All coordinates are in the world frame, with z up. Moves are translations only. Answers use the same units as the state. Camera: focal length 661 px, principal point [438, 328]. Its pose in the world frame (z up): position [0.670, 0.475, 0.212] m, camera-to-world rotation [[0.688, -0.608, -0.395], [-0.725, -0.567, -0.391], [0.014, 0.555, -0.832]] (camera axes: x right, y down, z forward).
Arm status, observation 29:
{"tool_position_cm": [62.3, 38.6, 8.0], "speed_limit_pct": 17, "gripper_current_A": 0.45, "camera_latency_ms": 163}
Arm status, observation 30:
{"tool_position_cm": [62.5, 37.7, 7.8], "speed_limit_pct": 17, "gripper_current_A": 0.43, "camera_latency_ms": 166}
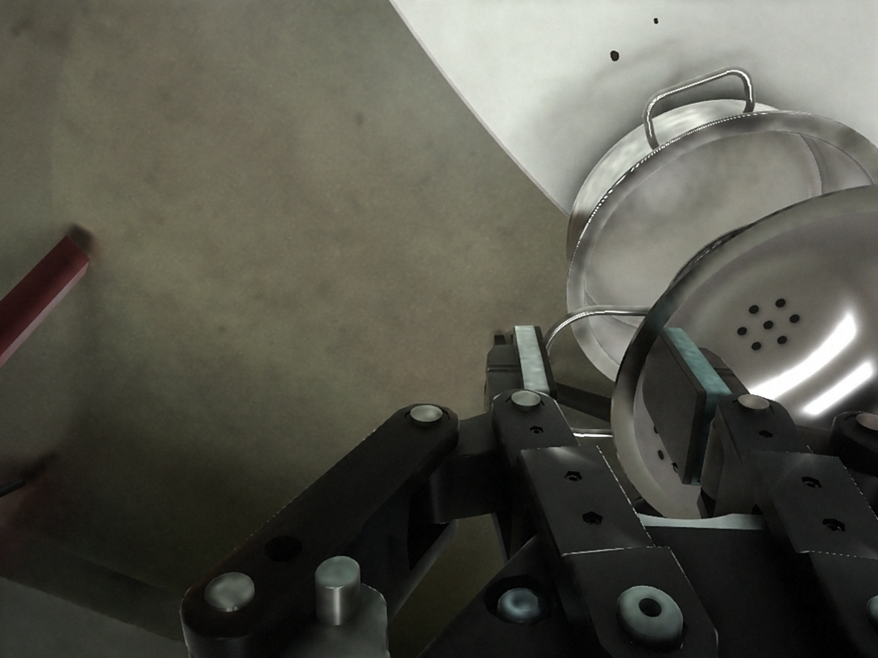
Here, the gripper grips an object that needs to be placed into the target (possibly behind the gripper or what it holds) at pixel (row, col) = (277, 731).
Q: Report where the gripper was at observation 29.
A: [62.3, 38.6, 8.0]
